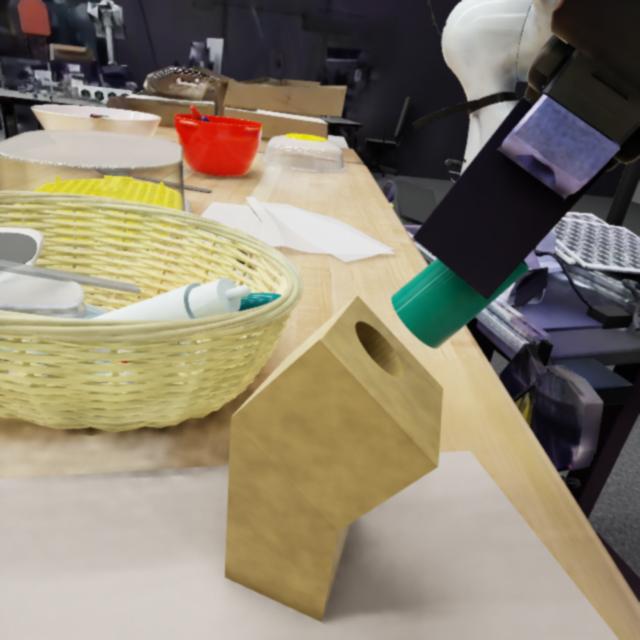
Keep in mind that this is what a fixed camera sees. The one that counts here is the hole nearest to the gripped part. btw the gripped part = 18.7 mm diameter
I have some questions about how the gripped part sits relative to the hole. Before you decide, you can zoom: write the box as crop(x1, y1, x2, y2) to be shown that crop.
crop(310, 210, 510, 410)
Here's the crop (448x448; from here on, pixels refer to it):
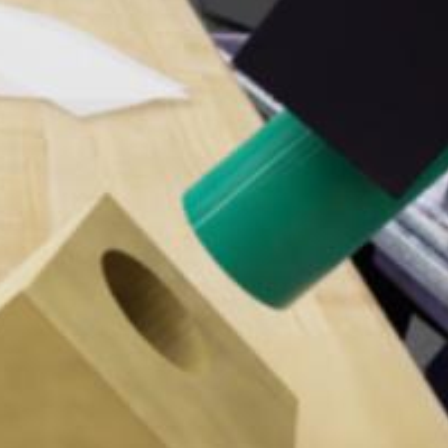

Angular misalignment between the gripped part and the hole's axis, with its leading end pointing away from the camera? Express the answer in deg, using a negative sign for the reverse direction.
3.7

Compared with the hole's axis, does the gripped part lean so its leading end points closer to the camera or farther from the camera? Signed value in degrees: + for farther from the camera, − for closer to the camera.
3.7

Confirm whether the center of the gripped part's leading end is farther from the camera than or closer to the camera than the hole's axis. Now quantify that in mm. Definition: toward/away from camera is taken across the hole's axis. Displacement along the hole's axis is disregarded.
0 mm

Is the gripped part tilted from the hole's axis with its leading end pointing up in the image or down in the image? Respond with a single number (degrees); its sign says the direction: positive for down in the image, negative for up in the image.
1.1
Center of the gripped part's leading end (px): (236, 249)
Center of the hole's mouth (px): (156, 310)
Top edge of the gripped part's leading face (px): (185, 190)
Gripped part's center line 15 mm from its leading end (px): (332, 167)
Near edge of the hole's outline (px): (134, 327)
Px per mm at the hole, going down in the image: 8.0
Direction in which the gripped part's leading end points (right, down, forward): [-0.65, 0.62, 0.44]
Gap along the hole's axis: 13 mm
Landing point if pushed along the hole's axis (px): (158, 313)
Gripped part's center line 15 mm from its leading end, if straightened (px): (335, 168)
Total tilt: 3.8°
